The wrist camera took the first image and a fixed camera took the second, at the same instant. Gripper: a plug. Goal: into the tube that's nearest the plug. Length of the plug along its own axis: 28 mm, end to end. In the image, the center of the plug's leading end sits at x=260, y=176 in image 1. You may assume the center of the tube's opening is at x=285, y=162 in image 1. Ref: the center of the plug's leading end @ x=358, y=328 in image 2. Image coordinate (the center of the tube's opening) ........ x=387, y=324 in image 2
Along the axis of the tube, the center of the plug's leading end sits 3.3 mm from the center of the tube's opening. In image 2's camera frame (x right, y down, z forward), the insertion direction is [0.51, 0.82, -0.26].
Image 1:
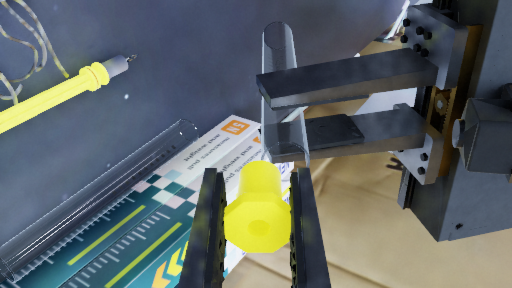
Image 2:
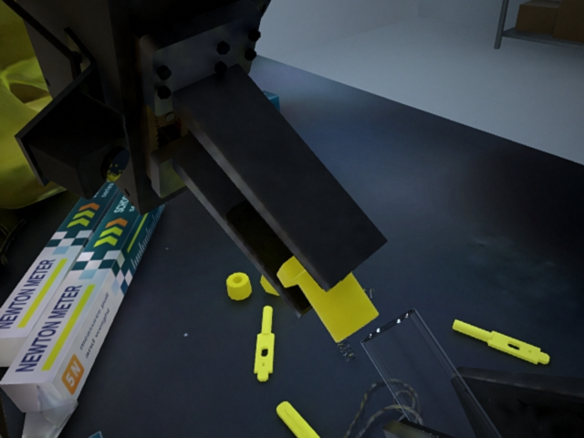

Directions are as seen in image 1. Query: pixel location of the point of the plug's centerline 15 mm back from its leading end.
x=259, y=202
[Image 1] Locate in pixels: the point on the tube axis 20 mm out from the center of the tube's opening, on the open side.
x=287, y=195
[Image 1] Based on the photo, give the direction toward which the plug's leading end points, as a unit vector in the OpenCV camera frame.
[0.02, -0.55, 0.83]
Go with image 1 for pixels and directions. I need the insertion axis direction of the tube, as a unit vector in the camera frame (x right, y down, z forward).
[0.02, -0.53, 0.84]
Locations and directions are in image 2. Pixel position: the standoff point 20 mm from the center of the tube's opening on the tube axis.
x=349, y=267
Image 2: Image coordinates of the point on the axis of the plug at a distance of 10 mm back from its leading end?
x=339, y=301
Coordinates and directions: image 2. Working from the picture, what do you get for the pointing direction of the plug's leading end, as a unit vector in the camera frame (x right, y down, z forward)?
[0.54, 0.80, -0.26]
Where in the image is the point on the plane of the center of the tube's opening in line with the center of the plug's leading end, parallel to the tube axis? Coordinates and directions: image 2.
x=363, y=338
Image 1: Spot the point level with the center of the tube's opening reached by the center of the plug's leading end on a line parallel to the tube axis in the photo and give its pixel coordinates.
x=260, y=171
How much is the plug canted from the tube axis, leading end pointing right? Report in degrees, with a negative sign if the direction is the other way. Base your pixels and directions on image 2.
+1
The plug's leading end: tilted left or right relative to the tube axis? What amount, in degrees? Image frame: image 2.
1° right
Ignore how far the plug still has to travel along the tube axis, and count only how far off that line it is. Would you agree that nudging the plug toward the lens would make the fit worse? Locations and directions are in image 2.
No
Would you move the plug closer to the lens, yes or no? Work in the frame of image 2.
Yes
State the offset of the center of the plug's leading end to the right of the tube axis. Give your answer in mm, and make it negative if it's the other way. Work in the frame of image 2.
-8.1
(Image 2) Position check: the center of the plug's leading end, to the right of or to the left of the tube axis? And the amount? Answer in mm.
8.1 mm left
